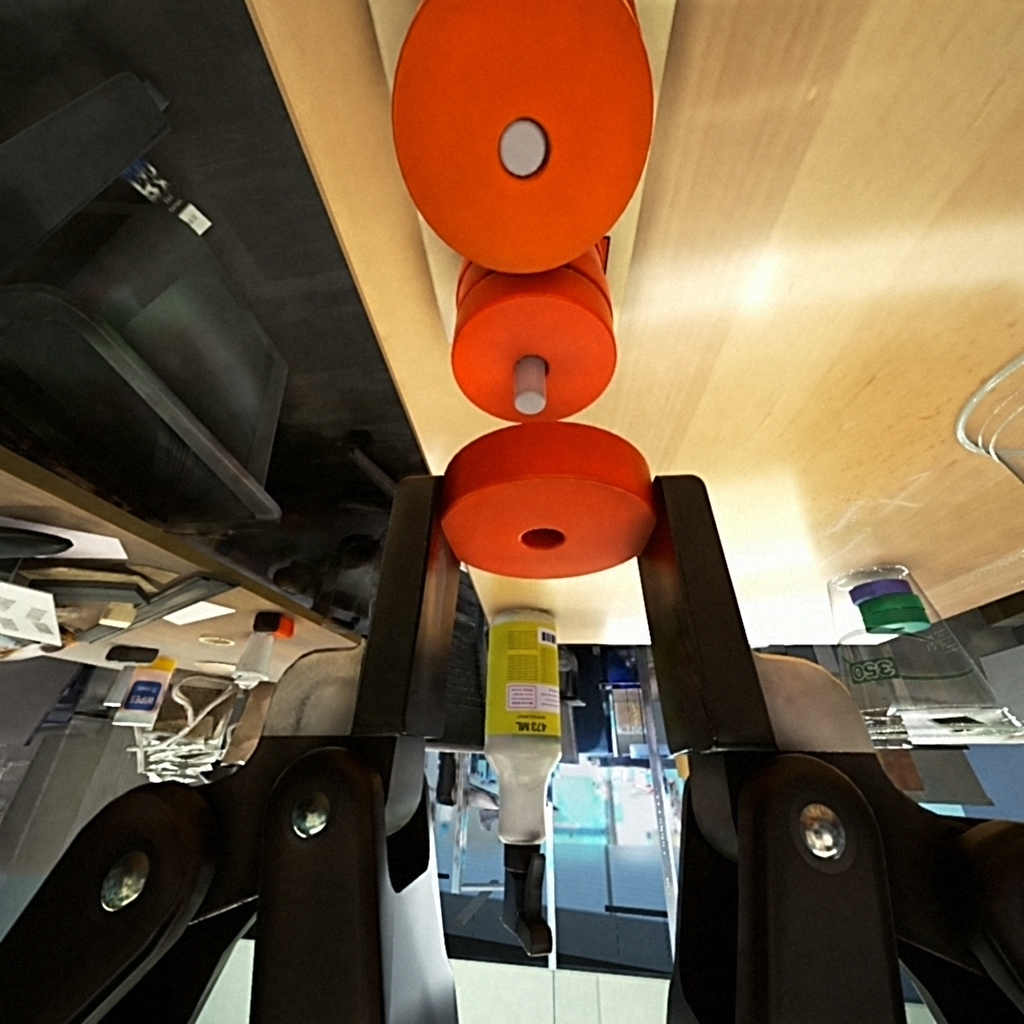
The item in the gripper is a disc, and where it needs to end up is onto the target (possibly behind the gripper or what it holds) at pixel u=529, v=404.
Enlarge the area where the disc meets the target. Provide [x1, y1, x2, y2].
[360, 310, 710, 660]
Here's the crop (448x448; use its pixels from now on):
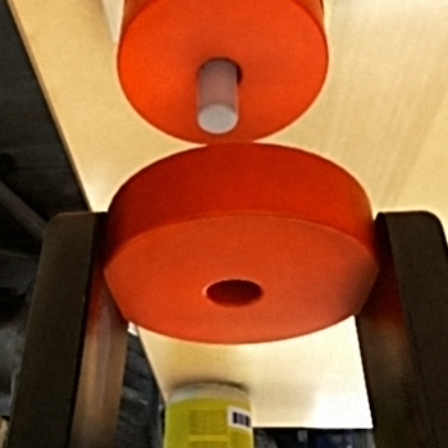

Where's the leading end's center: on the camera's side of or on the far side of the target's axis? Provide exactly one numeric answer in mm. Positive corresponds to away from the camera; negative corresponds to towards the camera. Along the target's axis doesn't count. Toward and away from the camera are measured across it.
-2.3

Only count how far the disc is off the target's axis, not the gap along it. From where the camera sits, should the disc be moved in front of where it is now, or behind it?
behind

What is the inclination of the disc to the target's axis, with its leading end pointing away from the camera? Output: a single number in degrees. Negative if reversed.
0.8

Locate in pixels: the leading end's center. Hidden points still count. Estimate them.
(236, 229)

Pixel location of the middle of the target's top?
(217, 120)

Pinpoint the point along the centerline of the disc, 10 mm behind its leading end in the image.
(238, 292)

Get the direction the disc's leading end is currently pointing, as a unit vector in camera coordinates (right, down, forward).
[0.01, -0.86, 0.51]

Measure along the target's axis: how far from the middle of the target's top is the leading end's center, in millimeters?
23.3 mm

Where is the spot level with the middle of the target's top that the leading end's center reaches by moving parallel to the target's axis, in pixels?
(233, 109)
